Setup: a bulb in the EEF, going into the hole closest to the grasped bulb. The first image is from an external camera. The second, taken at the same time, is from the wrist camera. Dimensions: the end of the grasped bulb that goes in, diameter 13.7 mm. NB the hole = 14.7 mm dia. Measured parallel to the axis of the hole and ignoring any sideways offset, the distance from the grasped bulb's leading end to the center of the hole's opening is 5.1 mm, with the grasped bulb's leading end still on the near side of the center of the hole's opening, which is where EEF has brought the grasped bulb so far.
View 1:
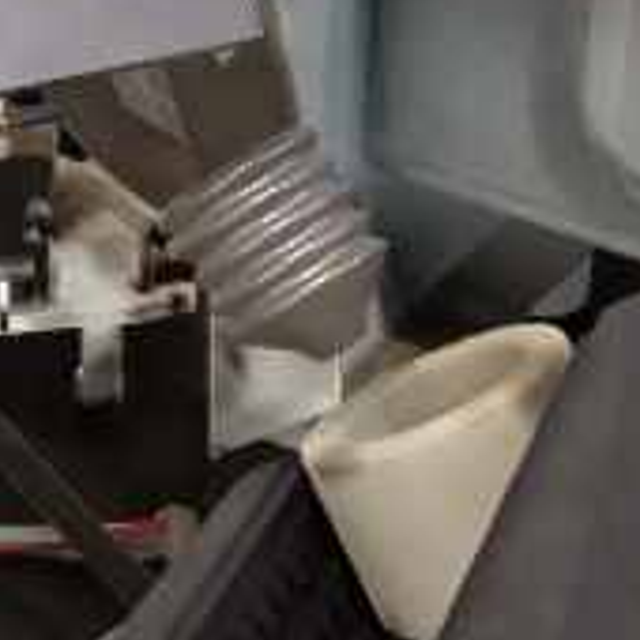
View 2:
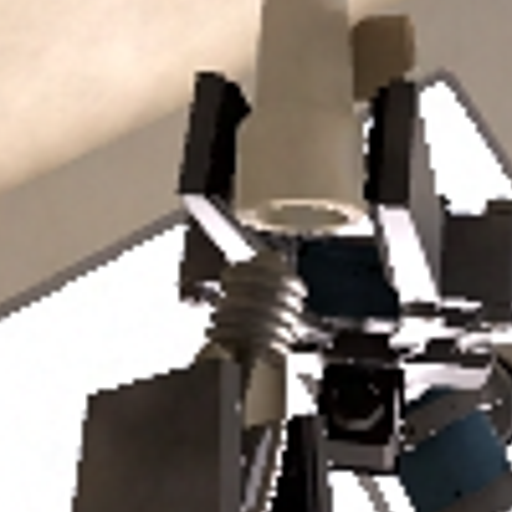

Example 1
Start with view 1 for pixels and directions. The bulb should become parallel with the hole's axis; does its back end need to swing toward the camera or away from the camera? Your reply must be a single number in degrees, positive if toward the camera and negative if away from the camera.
+12
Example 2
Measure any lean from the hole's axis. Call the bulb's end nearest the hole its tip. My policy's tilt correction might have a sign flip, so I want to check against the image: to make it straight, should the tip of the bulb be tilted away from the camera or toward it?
The tip should be tilted away from the camera.
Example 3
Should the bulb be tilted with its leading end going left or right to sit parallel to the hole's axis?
left
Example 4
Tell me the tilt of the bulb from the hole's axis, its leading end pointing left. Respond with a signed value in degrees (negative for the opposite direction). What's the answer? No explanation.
-7
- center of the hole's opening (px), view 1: (430, 388)
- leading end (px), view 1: (345, 351)
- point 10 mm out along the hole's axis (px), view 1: (373, 268)
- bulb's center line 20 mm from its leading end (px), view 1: (199, 119)
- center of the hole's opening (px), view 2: (300, 218)
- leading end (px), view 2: (272, 251)
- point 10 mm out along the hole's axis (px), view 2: (298, 280)
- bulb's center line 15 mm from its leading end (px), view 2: (247, 343)
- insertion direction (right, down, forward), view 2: [0.01, -0.93, 0.37]
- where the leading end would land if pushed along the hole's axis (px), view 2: (273, 220)
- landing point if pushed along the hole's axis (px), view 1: (374, 412)
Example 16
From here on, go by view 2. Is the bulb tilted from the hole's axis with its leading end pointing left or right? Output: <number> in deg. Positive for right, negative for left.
+12
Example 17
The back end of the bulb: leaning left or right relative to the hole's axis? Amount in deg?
left, 12°
